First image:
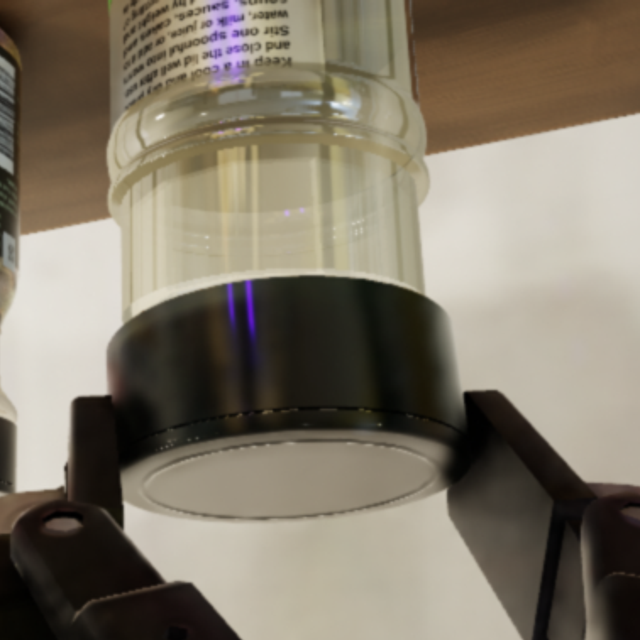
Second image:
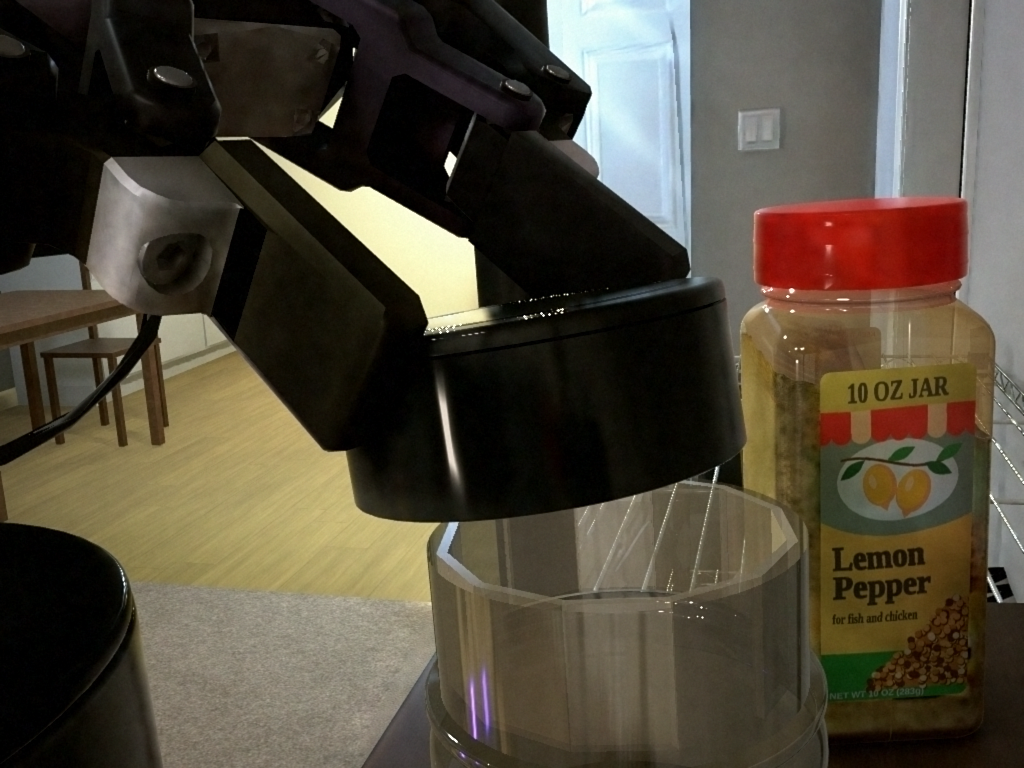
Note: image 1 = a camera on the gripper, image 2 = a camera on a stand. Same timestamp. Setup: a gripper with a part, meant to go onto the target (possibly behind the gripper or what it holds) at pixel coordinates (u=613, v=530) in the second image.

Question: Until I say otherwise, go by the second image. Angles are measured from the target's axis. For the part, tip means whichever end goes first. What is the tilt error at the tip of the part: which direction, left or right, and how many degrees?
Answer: Right, 6°

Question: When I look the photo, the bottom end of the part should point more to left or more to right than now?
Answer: left

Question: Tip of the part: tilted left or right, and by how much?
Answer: Right by 6°

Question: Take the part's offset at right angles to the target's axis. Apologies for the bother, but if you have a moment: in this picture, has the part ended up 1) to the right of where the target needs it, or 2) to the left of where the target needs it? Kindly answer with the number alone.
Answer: 2

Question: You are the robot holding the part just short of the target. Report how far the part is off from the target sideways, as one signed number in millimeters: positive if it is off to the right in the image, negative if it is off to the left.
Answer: -8.3 mm

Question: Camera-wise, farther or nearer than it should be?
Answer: Farther

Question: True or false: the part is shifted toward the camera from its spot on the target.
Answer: False

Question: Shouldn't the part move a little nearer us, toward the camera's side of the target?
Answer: Yes

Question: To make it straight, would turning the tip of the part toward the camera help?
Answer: No
